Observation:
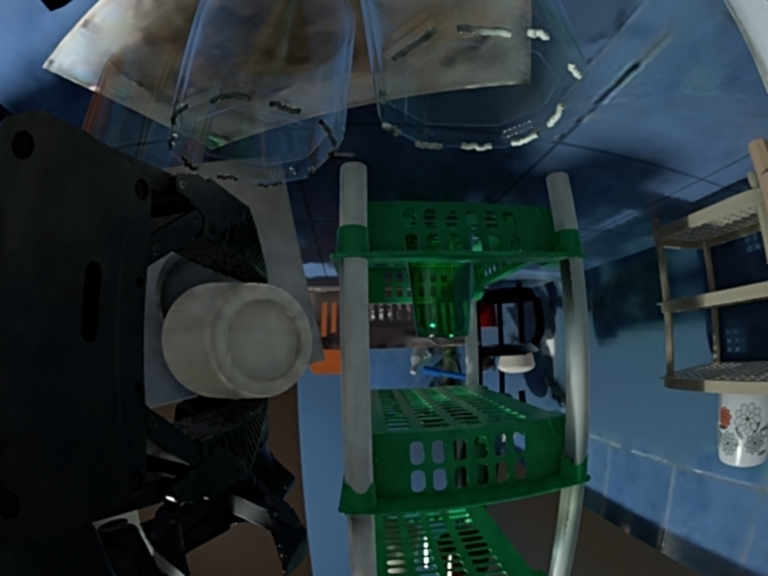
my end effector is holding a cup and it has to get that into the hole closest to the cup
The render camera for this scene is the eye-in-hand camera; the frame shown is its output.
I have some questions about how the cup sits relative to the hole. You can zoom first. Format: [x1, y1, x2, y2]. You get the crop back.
[0, 130, 370, 500]
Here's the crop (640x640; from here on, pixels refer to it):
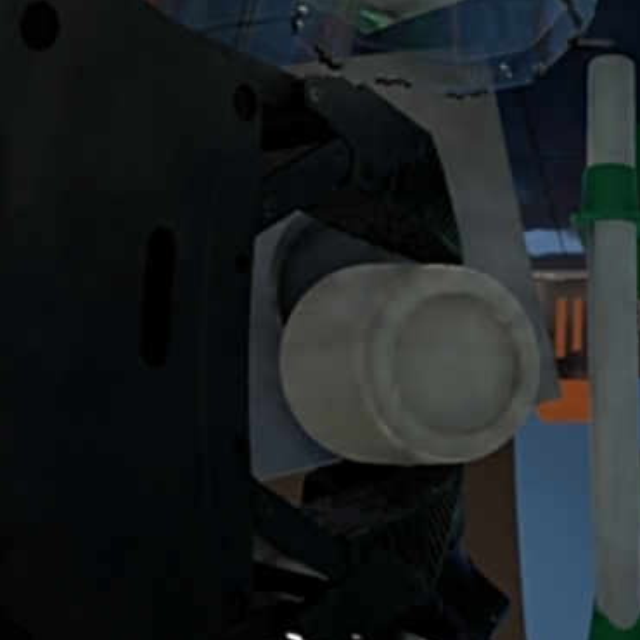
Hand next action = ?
Tilt the cup's tail end 13° to the left, pivoting on its leading end. Move the cup 5.6 mm to the left and 31.2 mm toward the top of the picture. Then slide it straight in.
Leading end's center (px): (375, 363)
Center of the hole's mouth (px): (363, 282)
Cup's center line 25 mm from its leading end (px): (394, 364)
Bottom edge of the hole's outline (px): (359, 382)
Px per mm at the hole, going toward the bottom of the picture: 2.6
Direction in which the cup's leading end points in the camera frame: [-0.67, 0.13, 0.73]
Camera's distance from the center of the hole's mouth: 24.7 cm
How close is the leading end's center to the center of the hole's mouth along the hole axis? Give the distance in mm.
Can't tell exactly when looking along the axis: probably 0 to 25 mm. A side view would settle it.
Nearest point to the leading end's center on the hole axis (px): (364, 279)
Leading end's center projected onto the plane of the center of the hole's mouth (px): (374, 363)
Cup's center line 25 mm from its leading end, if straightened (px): (378, 363)
